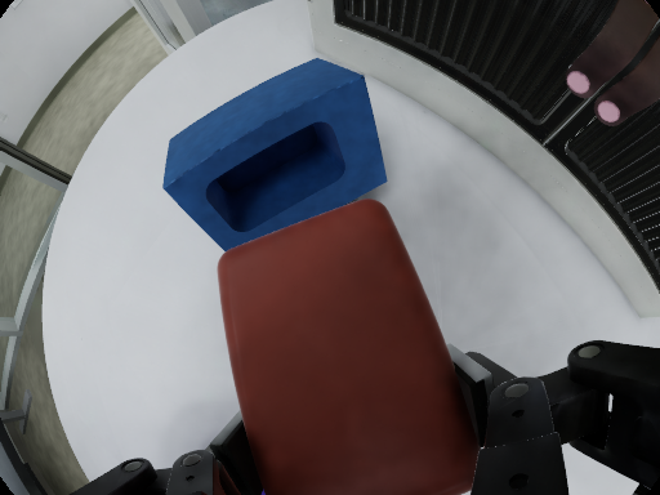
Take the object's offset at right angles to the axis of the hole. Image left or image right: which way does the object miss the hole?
Image left
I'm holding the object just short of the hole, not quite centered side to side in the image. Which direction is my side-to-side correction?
Rightward.
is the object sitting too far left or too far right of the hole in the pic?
too far left
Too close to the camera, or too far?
Too far.
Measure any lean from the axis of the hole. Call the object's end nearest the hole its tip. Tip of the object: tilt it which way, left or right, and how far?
11° to the left
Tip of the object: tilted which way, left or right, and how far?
11° to the right
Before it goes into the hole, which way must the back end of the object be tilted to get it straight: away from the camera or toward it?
The back end must be tilted 10° toward the camera.
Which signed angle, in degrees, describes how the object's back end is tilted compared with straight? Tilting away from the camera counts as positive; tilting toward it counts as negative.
+10°
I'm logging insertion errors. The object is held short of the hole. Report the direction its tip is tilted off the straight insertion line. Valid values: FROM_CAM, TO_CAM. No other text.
TO_CAM
